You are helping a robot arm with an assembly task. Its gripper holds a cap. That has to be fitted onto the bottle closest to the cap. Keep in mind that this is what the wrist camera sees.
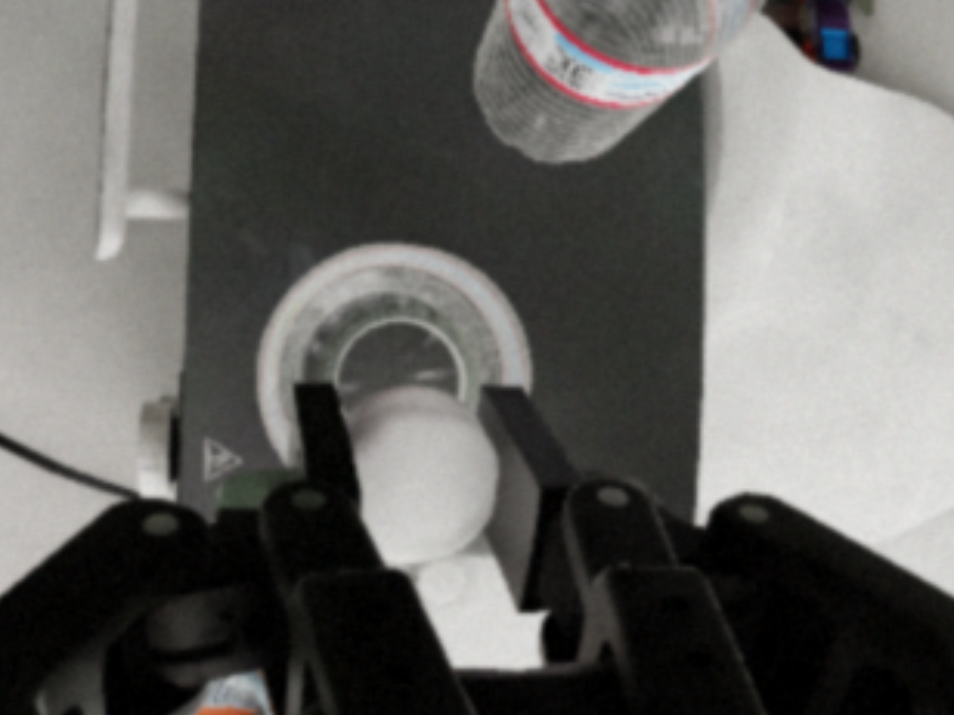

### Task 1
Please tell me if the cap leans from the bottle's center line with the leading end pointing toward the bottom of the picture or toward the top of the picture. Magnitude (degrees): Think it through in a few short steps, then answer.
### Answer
Leading end at [407, 463]
10 mm back along its center line: [418, 487]
If it were straight, that would be at [409, 469]
The difference has a component of 18.6 px toward the bottom of the picture
At about 6.36 px/mm, that's 18.6 / 6.36 = 2.9 mm
Its back end leans asin(2.9 / 10) = 17° that way, so its leading end points toward the top of the picture
=> up, 17°
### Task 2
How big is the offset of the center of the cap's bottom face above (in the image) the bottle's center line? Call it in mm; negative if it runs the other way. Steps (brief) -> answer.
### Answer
Leading end at [407, 463], bottle at [399, 383]
Gap along the axis ≈ 25.6 mm
Pushed straight on, it lands at [403, 449]
Its miss has a component of 66.1 px toward the bottom of the picture
Scale that way ≈ 5.24 px/mm
Offset = 66.1 / 5.24 = 12.6 mm
=> -12.6
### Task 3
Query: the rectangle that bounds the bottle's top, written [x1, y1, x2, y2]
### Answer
[325, 309, 472, 456]
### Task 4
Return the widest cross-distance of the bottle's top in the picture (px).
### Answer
147 px
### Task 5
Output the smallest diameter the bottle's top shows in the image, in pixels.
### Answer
143 px
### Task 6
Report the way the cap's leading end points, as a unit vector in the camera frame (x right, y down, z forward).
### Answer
[-0.03, -0.28, 0.96]
